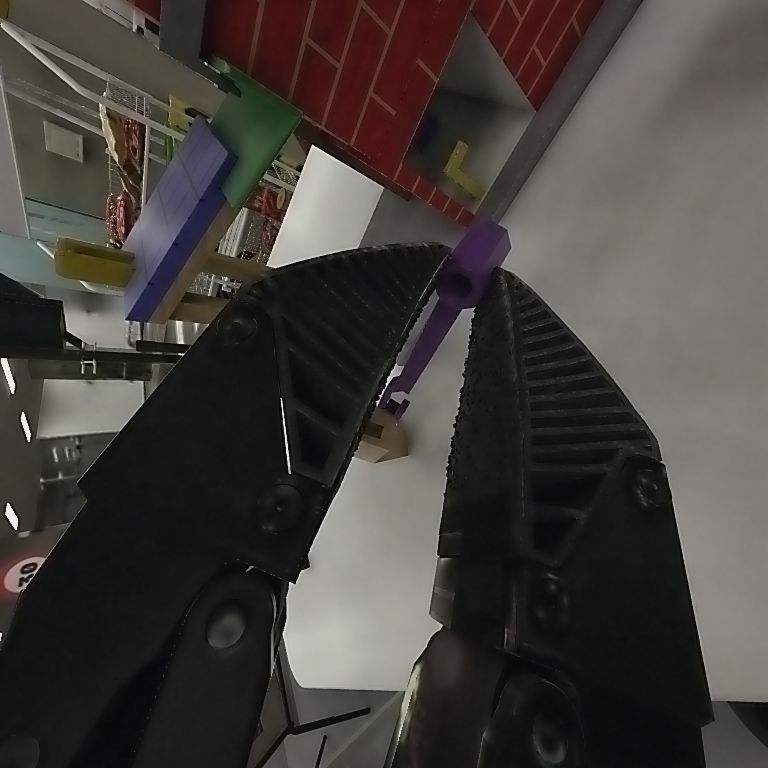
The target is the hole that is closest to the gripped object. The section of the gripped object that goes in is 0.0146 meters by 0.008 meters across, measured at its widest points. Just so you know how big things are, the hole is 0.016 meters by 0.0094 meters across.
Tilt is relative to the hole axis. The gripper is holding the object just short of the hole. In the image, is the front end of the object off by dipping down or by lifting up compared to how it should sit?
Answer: down
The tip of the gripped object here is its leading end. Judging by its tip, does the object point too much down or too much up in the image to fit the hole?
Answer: down
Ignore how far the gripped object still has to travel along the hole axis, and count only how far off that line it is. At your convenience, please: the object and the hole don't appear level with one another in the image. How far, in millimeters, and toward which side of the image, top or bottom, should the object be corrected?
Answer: Toward the bottom, 3 mm
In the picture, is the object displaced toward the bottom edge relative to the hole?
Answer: No
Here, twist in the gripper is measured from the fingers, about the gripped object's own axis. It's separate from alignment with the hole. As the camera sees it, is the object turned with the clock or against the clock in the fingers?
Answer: with
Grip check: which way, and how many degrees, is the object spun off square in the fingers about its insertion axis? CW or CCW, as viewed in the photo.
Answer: CW 13°
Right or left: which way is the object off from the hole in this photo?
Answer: It's off to the right.
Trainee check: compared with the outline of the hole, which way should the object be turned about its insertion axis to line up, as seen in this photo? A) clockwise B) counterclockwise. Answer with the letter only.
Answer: B
